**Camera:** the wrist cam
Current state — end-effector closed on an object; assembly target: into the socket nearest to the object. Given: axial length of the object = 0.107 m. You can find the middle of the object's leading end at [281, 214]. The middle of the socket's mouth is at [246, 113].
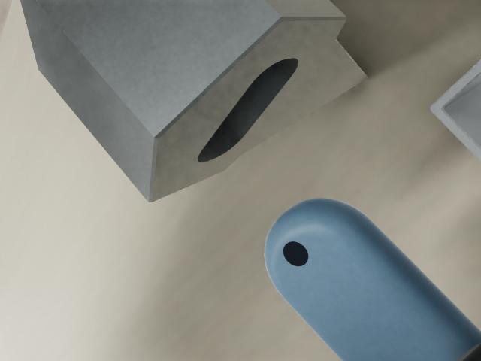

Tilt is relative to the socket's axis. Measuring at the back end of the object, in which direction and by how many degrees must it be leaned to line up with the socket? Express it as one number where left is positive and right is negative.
+2°
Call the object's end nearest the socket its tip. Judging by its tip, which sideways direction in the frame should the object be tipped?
Right
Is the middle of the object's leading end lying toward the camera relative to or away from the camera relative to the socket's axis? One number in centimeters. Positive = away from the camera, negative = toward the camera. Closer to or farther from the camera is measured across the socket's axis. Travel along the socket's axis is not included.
0.21
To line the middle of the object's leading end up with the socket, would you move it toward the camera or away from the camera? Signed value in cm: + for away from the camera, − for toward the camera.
-0.21
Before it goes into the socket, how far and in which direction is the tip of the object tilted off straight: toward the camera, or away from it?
5° toward the camera
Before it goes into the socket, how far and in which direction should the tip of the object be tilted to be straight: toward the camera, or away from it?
5° away from the camera
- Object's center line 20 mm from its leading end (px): [338, 274]
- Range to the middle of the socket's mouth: 12.8 cm
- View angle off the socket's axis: 73 degrees
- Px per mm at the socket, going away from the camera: 1.2
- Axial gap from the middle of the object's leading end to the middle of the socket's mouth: 2.45 cm
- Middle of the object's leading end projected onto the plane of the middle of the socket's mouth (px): [218, 143]
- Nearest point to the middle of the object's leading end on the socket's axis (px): [313, 184]
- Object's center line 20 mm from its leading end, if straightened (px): [337, 276]
